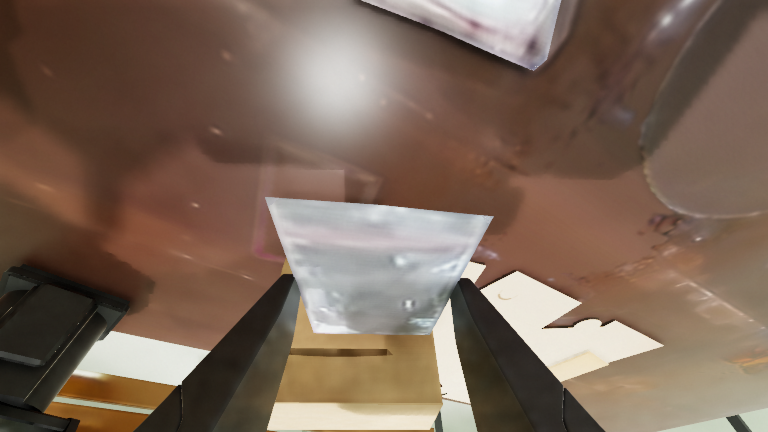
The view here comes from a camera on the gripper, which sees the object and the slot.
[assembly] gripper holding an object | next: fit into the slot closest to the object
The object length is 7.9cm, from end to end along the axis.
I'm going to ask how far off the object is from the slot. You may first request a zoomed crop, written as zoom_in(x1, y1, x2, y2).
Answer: zoom_in(200, 132, 500, 432)
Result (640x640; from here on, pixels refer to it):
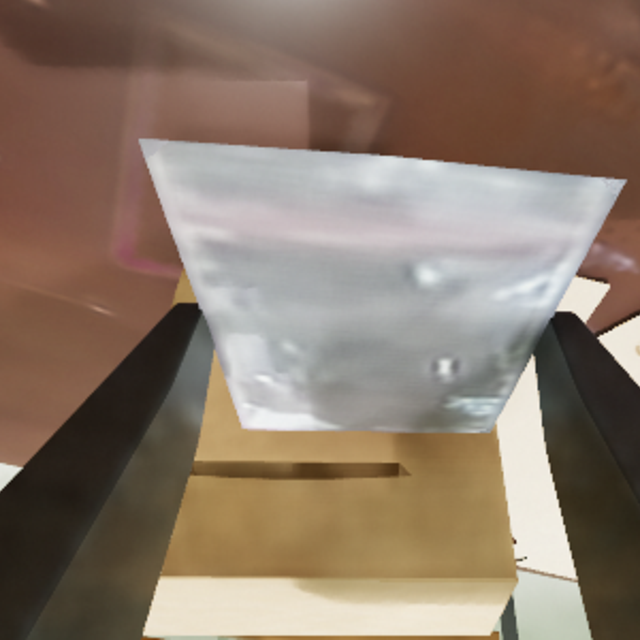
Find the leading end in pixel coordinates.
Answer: (367, 429)
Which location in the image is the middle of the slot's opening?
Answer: (292, 470)
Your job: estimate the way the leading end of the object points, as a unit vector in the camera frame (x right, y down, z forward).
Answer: [-0.04, 0.66, 0.75]
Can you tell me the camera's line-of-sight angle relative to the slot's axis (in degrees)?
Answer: 24 degrees
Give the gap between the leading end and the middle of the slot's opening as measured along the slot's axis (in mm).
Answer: 16.7 mm
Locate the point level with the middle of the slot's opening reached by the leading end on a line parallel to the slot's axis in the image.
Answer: (366, 467)
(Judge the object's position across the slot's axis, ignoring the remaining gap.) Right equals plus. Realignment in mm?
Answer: -15.4 mm
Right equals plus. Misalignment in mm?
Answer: 15.4 mm
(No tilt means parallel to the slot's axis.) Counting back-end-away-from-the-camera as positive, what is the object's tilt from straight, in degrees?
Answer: -7 degrees
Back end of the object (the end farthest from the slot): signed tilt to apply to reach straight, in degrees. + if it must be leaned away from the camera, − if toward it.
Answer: 7°
